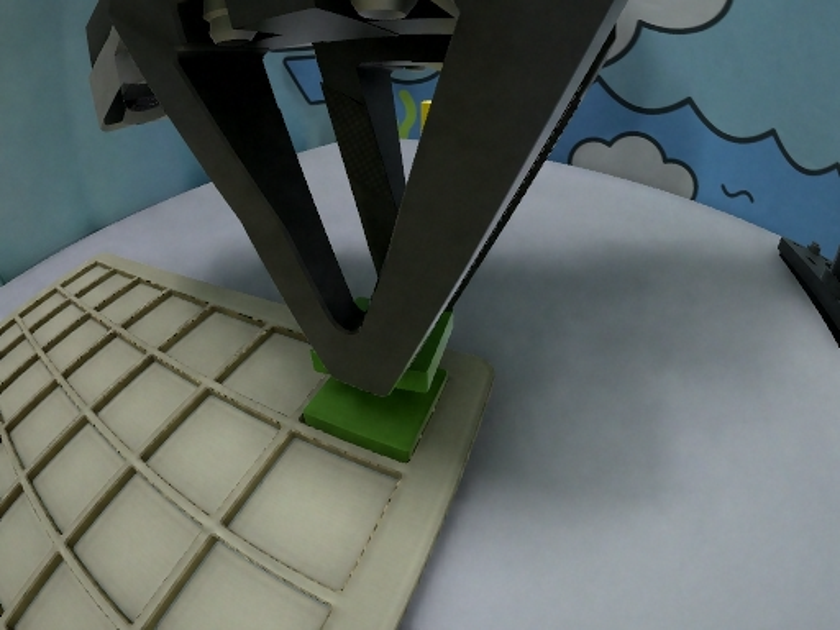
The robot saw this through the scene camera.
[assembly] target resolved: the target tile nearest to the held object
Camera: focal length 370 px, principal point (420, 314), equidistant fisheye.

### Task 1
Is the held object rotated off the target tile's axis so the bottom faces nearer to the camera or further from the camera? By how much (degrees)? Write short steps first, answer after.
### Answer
Bottom at (388, 348)
10 mm back along its center line: (385, 309)
If it were straight, that would be at (386, 311)
The difference has a component of 2.3 px further from the camera
At about 2.67 px/mm, that's 2.3 / 2.67 = 0.9 mm
Its upper end leans asin(0.9 / 10) = 5° that way, so its bottom points nearer to the camera
So: nearer, 5°
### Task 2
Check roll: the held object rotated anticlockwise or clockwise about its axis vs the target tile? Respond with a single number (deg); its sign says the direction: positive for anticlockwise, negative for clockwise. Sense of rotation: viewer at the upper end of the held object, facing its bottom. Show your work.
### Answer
Across its bottom, its midline runs from (338, 339) to (442, 356)
Matched to the target tile, that would run from (341, 337) to (440, 359)
So it's rolled about 5° anticlockwise
So: 5
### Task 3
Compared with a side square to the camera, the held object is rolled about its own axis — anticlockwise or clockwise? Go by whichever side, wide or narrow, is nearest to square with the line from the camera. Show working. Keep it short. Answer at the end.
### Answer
Across its bottom, its midline runs from (338, 339) to (442, 356)
Square to the camera, that would run from (333, 352) to (442, 343)
So it's rolled about 22° clockwise
So: clockwise
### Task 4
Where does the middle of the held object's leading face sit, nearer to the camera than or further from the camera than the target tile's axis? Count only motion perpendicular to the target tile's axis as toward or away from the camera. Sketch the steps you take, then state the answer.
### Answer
Bottom at (388, 348), target tile at (378, 390)
Gap along the axis ≈ 6.7 mm
Pushed straight on, it lands at (388, 369)
Its miss has a component of 20.8 px further from the camera
Scale that way ≈ 3.05 px/mm
Offset = 20.8 / 3.05 = 6.8 mm
So: further
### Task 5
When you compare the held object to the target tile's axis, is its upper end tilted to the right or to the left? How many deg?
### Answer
left, 2°
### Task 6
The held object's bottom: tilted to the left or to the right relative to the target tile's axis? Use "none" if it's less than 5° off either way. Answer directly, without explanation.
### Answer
none
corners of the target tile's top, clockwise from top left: (355, 343), (449, 370), (408, 452), (300, 411)
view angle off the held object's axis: 55°
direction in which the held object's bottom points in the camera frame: [0.02, 0.86, 0.50]
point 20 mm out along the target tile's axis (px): (372, 318)
